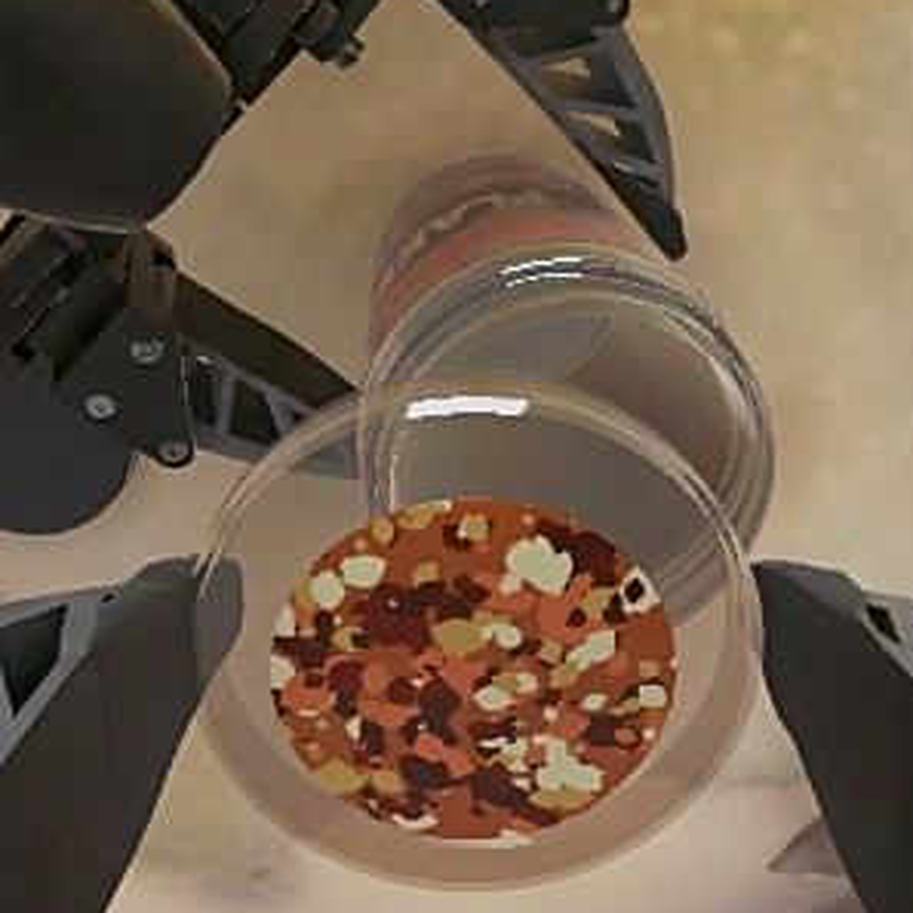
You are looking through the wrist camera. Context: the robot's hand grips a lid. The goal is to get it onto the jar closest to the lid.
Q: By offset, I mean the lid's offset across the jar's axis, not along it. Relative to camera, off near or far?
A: Far
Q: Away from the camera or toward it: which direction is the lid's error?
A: Away from the camera.
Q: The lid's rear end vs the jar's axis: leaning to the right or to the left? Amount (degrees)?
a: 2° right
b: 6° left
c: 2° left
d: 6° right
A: c
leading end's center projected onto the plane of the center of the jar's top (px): (460,533)
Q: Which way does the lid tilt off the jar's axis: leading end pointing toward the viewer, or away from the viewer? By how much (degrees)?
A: 7° away
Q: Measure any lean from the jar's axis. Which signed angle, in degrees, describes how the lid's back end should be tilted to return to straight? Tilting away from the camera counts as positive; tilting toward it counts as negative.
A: +7°
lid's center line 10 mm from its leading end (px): (473,676)
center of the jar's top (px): (581,499)
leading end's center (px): (472,634)
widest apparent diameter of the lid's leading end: 547 px
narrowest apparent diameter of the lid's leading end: 476 px
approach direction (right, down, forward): [-0.06, -0.21, 0.98]
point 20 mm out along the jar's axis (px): (608,572)
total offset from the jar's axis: 17.6 mm
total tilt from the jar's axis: 8°
